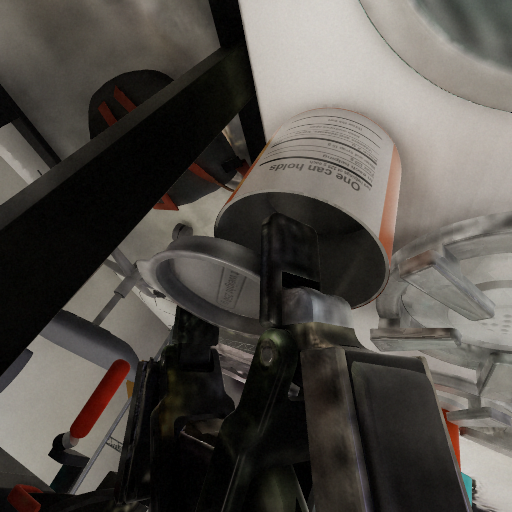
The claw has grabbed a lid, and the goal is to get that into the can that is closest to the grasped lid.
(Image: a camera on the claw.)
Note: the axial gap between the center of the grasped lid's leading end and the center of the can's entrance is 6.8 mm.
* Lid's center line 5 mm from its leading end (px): (227, 293)
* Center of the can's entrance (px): (293, 261)
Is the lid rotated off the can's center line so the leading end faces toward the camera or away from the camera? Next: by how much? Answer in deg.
Toward, 3°
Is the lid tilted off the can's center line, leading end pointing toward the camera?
Yes
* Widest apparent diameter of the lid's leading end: 145 px
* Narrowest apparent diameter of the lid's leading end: 64 px
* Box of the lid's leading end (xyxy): [166, 235, 301, 318]
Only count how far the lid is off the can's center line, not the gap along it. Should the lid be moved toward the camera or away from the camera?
toward the camera
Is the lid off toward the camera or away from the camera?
away from the camera
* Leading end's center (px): (231, 283)
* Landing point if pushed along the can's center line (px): (237, 271)
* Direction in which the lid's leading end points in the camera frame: [0.32, -0.78, 0.54]
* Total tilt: 4°
